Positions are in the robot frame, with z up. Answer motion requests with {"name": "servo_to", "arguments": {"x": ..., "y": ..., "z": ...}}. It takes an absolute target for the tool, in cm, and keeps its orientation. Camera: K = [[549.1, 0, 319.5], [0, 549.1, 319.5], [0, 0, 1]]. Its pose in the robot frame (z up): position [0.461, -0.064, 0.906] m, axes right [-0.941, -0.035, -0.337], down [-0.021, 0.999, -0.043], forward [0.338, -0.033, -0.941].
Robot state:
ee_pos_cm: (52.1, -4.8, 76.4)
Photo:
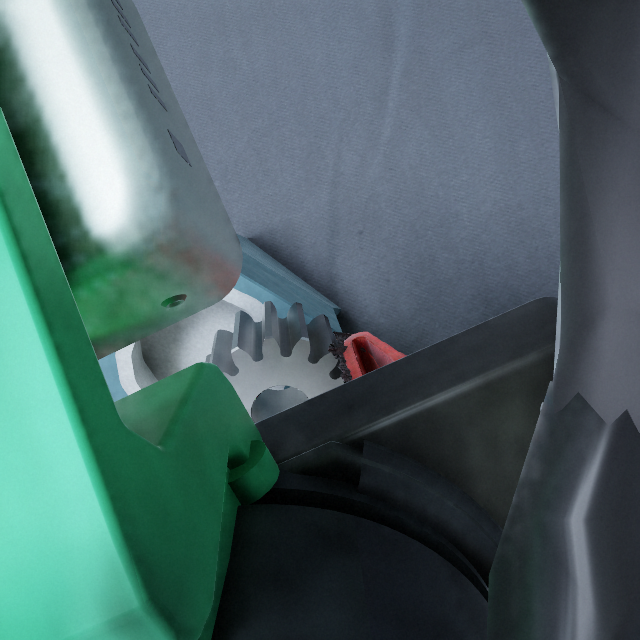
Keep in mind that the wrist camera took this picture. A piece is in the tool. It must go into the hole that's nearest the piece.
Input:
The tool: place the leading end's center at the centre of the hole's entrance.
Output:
{"name": "servo_to", "arguments": {"x": 55.1, "y": -4.7, "z": 75.6}}
